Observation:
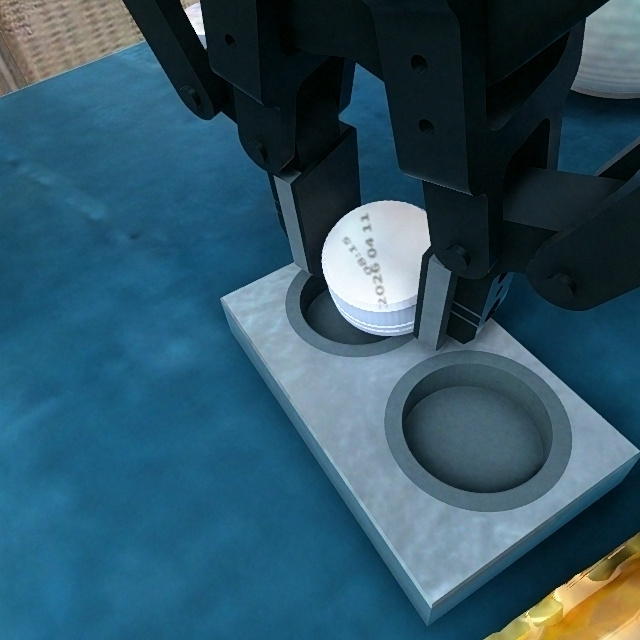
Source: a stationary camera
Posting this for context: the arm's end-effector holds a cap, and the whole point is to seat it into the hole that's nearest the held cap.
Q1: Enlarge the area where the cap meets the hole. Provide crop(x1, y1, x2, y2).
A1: crop(190, 90, 550, 450)
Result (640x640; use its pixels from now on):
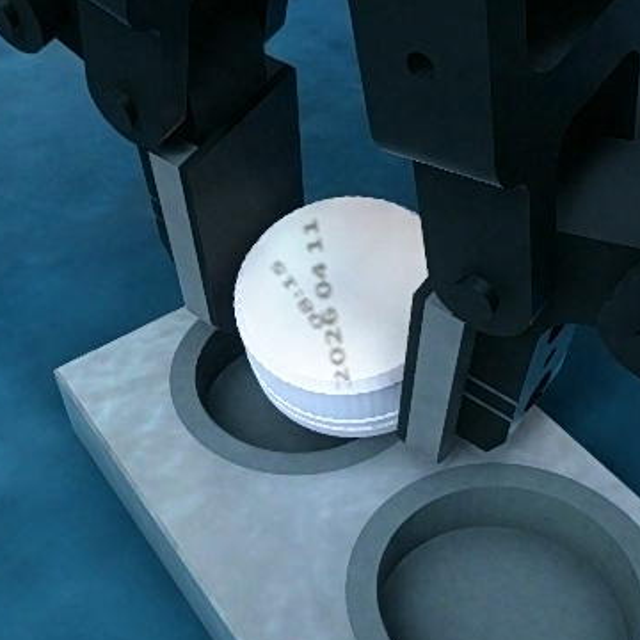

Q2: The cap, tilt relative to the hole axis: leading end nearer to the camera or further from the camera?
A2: further

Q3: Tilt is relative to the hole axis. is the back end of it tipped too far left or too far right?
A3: left

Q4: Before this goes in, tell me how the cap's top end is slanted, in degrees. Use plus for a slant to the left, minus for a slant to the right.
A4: +4°

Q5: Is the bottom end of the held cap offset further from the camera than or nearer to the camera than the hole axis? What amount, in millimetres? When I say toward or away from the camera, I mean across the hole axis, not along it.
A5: 0.8 mm further

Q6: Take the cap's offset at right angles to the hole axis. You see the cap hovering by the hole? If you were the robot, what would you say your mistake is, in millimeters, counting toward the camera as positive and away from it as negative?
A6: -0.8 mm
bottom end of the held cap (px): (356, 339)
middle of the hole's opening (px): (300, 368)
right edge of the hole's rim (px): (408, 364)
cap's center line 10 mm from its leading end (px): (351, 307)
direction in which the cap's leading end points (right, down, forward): [0.18, 0.40, 0.90]
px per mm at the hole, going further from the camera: 4.7
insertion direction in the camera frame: [0.10, 0.64, 0.76]
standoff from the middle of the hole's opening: 5.3 mm
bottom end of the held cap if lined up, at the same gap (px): (298, 345)
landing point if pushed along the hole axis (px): (356, 362)
